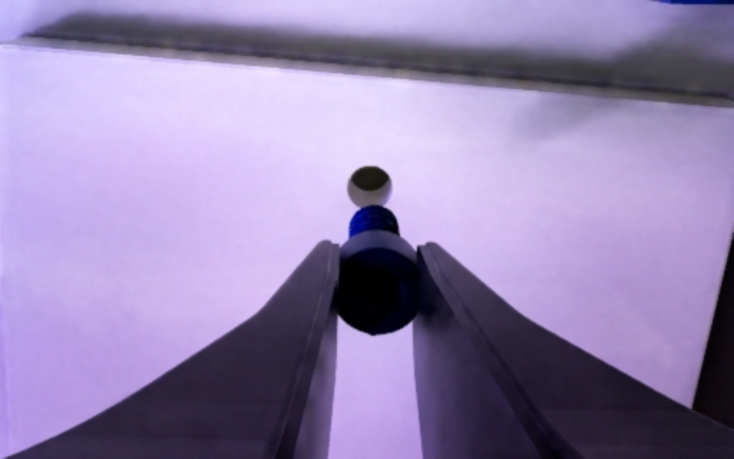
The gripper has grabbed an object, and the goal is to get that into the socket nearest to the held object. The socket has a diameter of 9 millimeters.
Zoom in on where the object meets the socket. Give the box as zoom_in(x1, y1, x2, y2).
zoom_in(300, 110, 520, 330)
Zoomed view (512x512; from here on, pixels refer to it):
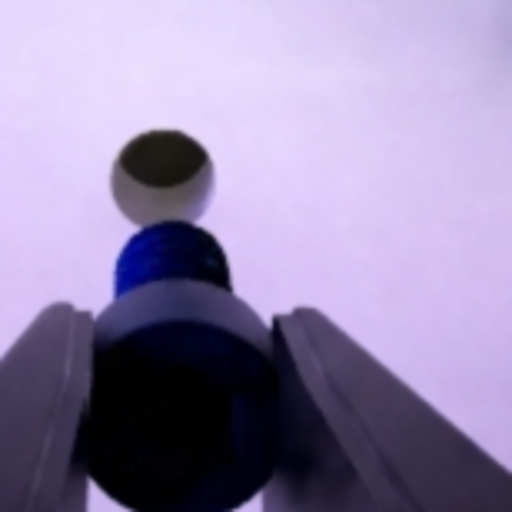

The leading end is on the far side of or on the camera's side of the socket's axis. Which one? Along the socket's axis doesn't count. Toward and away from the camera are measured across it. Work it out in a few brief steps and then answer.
Leading end at (172, 273), socket at (164, 180)
Gap along the axis ≈ 30.5 mm
Pushed straight in, it lands at (165, 162)
Its miss has a component of 18.0 px towards the camera
Scale that way ≈ 11.27 px/mm
Offset = 18.0 / 11.27 = 1.6 mm
So: camera's side

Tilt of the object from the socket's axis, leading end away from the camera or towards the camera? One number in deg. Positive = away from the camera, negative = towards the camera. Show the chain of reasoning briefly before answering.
If it were straight, the object would be seen about 18° from end-on
It's seen about 18° from end-on
Its rear end leans 18 - 18 = 0°
So: 0

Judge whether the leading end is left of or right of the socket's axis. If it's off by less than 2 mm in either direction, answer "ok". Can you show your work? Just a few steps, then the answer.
Leading end at (172, 273), socket at (164, 180)
Gap along the axis ≈ 30.5 mm
Pushed straight in, it lands at (165, 162)
Its miss has a component of 2.6 px right
Scale that way ≈ 11.58 px/mm
Offset = 2.6 / 11.58 = 0.2 mm
So: ok
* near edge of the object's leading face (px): (169, 217)
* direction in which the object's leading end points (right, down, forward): [0.00, -0.32, 0.95]
